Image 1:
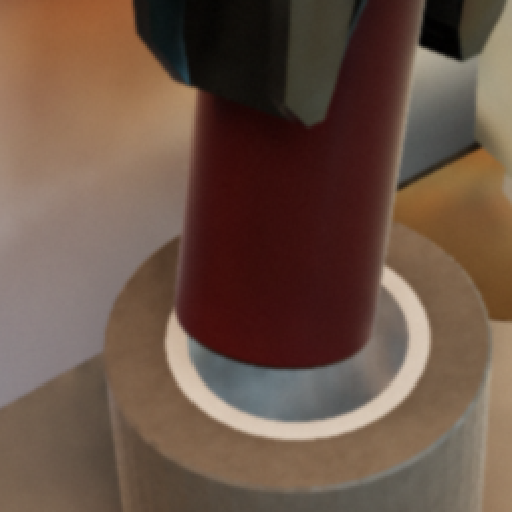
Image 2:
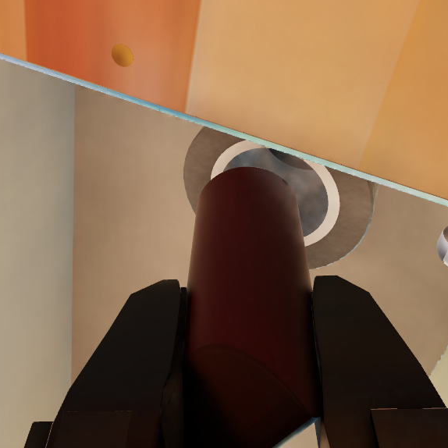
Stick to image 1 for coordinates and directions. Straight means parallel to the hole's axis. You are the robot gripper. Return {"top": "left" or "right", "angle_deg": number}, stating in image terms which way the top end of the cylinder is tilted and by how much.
{"top": "right", "angle_deg": 8}
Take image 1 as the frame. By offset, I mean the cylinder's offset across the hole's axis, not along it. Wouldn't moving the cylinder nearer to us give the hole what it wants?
No
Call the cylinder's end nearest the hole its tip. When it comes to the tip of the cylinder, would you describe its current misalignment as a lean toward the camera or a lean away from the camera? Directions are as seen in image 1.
Toward
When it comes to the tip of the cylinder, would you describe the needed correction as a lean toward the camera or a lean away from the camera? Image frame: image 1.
Away
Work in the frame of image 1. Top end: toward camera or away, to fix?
toward
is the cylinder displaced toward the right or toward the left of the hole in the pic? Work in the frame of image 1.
toward the left
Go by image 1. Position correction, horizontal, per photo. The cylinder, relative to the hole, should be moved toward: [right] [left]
Right
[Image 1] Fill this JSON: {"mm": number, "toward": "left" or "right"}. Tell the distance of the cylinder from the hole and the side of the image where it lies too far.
{"mm": 3, "toward": "left"}
